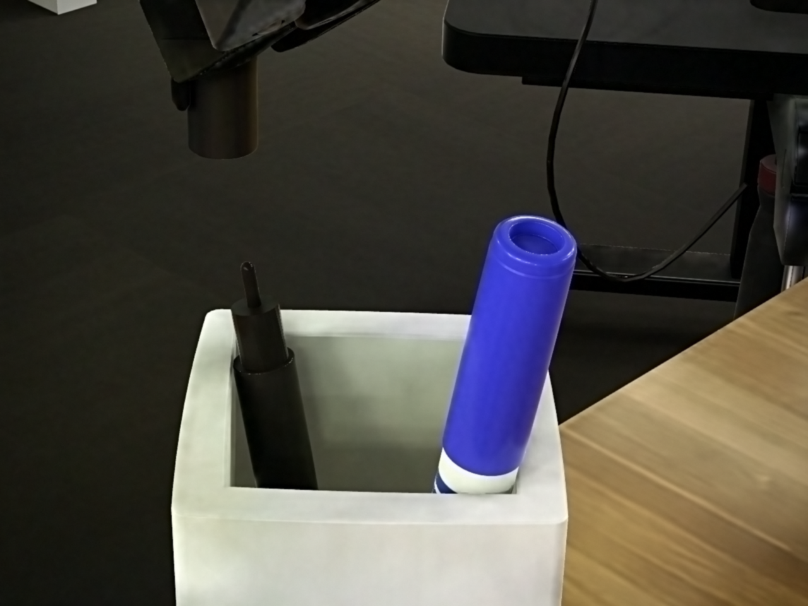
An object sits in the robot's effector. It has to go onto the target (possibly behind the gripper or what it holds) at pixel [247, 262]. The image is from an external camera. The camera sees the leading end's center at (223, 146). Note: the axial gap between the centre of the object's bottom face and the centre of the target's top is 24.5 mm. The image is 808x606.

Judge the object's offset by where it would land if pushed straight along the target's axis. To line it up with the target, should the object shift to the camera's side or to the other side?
the other side
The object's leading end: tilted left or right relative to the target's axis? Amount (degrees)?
0°
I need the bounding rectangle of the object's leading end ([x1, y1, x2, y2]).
[188, 132, 258, 160]
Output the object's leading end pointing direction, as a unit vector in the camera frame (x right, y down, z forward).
[-0.03, 0.88, 0.48]
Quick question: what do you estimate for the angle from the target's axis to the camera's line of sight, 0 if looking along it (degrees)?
61°
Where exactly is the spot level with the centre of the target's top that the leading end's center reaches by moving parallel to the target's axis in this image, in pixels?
(226, 266)
